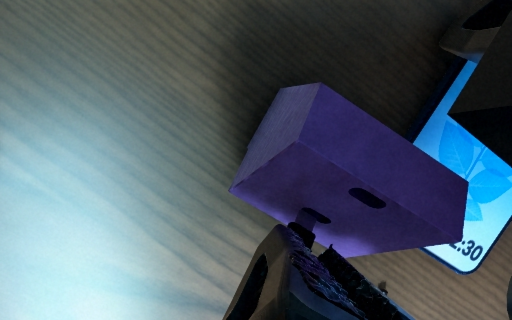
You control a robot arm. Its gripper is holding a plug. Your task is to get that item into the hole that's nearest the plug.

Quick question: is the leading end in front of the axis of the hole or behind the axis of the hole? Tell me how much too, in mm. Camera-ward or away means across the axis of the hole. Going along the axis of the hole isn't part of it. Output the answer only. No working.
0 mm
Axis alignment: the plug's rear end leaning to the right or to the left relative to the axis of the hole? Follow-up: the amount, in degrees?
Left, 2°
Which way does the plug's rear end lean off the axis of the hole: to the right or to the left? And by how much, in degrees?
Left, 2°
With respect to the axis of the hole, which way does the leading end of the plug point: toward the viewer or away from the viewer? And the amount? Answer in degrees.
0°
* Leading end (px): (308, 214)
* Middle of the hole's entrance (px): (316, 215)
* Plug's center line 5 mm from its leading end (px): (303, 225)
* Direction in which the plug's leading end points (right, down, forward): [0.40, -0.79, 0.46]
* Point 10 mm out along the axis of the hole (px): (308, 238)
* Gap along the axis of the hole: 1 mm
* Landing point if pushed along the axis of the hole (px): (308, 213)
